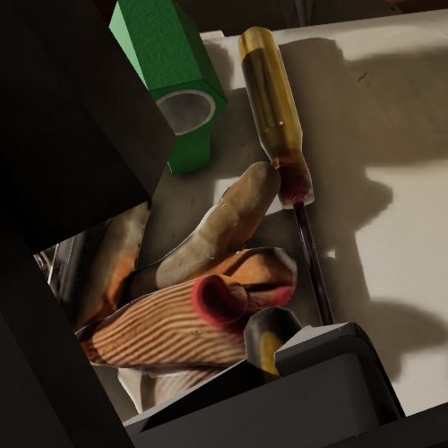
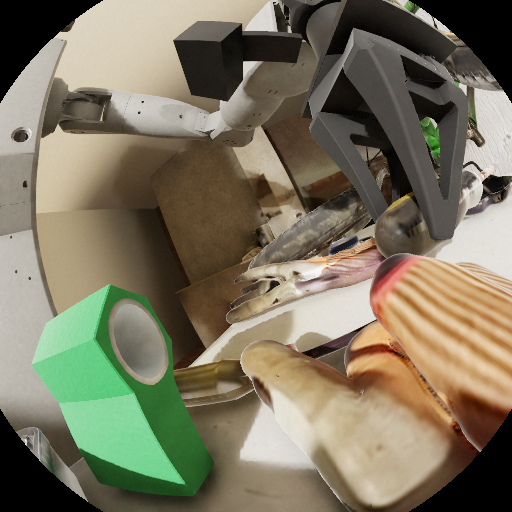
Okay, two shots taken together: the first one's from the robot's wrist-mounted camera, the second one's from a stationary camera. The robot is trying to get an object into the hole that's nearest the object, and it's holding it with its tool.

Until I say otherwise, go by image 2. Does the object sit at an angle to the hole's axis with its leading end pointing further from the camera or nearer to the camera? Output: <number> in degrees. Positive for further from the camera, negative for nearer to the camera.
-1
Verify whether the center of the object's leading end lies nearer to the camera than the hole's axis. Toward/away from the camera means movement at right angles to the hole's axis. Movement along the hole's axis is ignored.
No
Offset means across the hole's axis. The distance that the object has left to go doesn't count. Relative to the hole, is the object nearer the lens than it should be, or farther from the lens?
Farther
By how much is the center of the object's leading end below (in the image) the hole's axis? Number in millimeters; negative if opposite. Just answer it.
6
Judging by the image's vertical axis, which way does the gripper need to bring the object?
Up
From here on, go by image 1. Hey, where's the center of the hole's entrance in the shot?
(181, 114)
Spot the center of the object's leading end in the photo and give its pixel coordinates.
(262, 309)
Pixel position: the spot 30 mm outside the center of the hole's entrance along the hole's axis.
(201, 166)
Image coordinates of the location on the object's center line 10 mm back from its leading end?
(272, 332)
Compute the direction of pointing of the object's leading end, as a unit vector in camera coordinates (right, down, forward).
[-0.38, -0.87, 0.30]
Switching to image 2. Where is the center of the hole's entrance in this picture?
(141, 340)
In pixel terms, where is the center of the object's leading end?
(383, 245)
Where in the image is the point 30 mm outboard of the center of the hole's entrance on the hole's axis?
(210, 313)
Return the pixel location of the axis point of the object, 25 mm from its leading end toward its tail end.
(417, 223)
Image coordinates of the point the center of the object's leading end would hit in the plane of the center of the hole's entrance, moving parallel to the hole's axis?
(152, 352)
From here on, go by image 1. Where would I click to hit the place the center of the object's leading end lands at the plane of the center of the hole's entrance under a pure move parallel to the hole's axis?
(191, 118)
